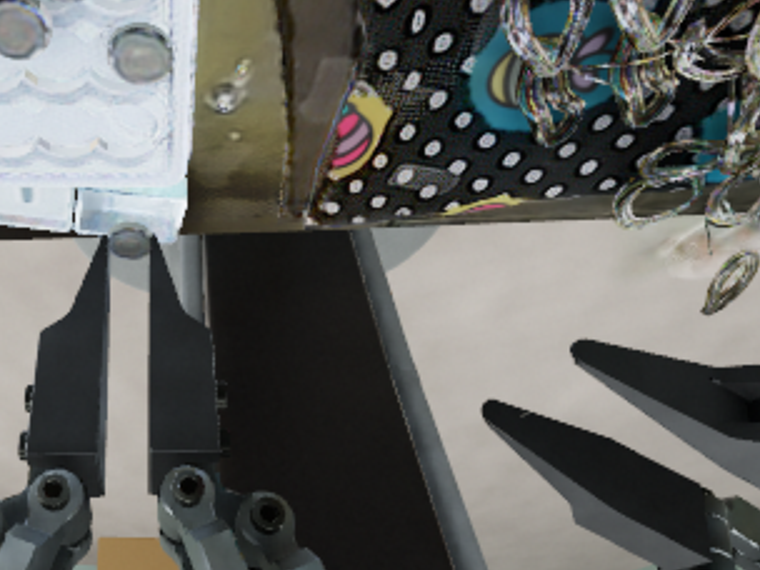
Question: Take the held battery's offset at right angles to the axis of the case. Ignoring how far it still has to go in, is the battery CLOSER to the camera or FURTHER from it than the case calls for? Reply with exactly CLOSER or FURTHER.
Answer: CLOSER
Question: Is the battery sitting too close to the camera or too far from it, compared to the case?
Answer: Too close
